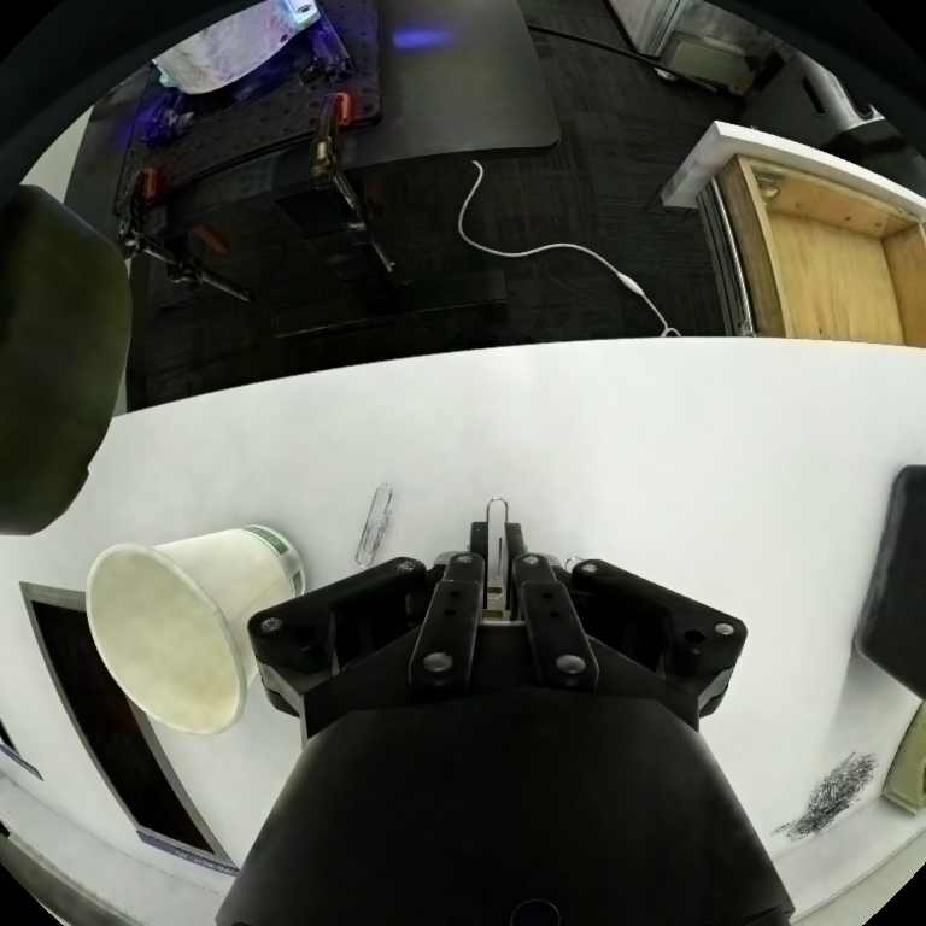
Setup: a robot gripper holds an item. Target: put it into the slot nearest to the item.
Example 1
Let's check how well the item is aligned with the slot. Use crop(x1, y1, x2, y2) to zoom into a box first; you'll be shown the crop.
crop(410, 530, 540, 660)
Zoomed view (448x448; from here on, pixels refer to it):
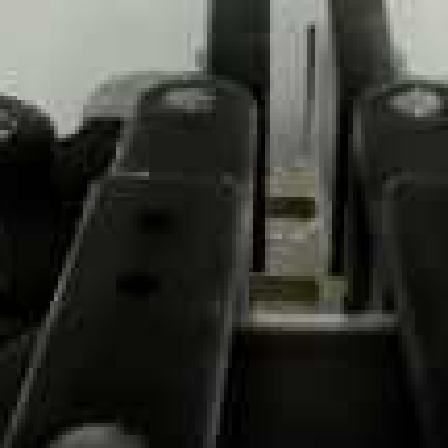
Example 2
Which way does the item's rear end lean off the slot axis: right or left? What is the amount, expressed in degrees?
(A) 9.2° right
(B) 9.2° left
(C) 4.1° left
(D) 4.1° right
C
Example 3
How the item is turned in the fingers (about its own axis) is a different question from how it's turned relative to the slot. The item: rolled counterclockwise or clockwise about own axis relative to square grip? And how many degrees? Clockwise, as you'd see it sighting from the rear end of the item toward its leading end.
counterclockwise, 11.0°
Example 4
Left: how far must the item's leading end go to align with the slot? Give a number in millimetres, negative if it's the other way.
2
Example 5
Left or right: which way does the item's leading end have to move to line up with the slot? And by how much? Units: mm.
left, 2 mm
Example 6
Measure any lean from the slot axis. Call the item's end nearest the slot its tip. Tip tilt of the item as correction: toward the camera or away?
As correction, the tip should be tilted 6.4° away from the camera.
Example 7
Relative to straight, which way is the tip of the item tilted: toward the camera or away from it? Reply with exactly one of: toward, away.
toward
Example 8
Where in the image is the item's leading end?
(288, 244)
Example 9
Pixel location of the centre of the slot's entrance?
(266, 288)
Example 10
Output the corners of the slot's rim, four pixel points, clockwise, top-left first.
(209, 271), (322, 278), (323, 305), (208, 298)
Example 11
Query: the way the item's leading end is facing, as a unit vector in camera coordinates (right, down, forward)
[0.00, 0.98, 0.21]
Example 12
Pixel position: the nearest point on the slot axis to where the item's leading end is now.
(270, 246)
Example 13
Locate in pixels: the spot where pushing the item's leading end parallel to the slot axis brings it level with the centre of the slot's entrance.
(283, 287)
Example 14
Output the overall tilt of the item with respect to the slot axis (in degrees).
7.6°
